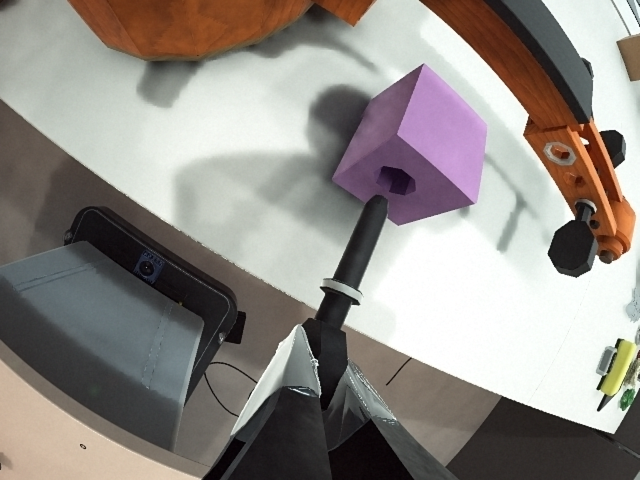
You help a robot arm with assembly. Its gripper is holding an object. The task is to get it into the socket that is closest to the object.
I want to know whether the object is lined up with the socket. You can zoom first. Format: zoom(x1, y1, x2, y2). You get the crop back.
zoom(330, 150, 480, 300)
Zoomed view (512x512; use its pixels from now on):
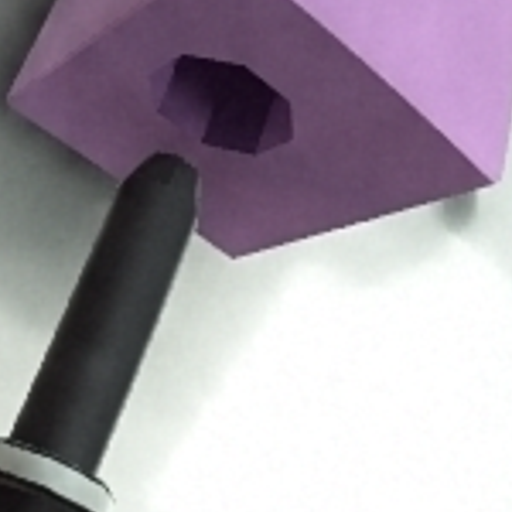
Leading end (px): (173, 166)
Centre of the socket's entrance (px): (221, 107)
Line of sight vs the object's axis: 59.6°
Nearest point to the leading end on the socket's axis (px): (208, 142)
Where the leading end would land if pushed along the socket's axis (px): (186, 133)

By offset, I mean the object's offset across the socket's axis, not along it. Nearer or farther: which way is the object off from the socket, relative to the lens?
Farther

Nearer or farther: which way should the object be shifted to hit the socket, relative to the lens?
Nearer
